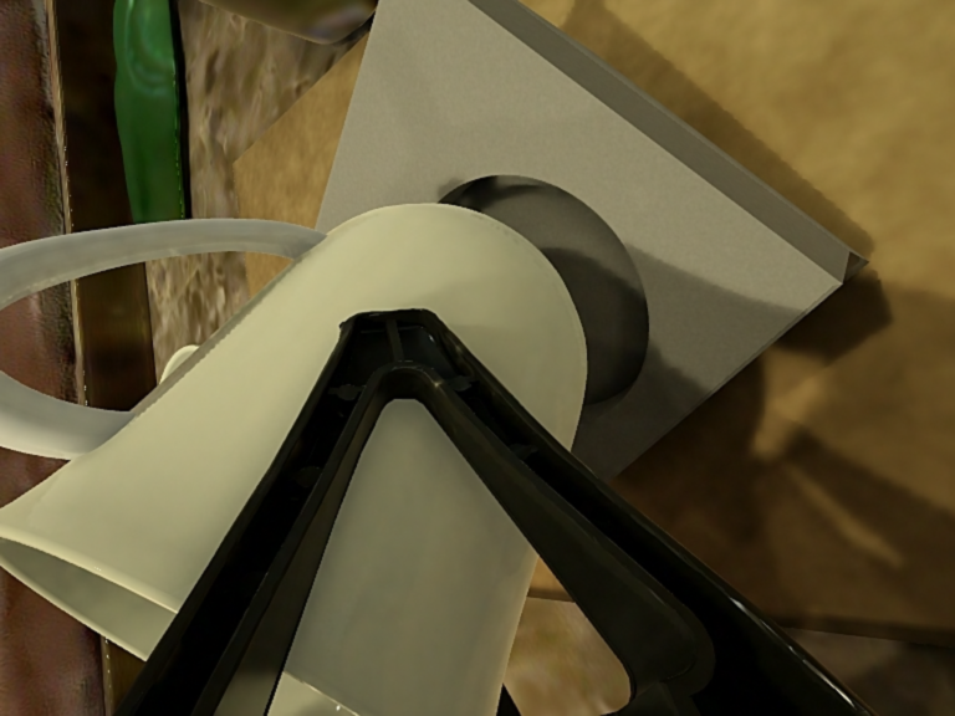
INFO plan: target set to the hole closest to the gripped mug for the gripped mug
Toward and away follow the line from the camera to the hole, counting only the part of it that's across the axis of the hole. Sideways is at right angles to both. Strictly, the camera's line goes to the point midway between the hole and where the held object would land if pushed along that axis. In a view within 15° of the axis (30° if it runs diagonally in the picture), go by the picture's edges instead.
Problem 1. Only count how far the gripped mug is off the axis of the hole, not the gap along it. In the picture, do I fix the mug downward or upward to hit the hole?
Fix it downward in the picture.

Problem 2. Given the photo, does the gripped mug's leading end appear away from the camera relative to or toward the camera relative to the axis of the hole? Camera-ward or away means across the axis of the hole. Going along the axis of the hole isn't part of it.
Away

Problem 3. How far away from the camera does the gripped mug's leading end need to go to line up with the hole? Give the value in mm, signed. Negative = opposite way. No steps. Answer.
-4
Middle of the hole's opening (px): (516, 312)
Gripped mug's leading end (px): (460, 310)
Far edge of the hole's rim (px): (440, 364)
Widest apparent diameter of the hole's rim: 270 px
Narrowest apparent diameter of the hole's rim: 217 px
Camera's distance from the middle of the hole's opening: 16.4 cm
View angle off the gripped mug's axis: 47 degrees
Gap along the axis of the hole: 14 mm
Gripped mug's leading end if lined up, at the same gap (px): (489, 333)
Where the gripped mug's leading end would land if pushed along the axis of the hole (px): (488, 291)
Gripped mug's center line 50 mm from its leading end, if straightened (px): (325, 401)
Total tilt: 18 degrees
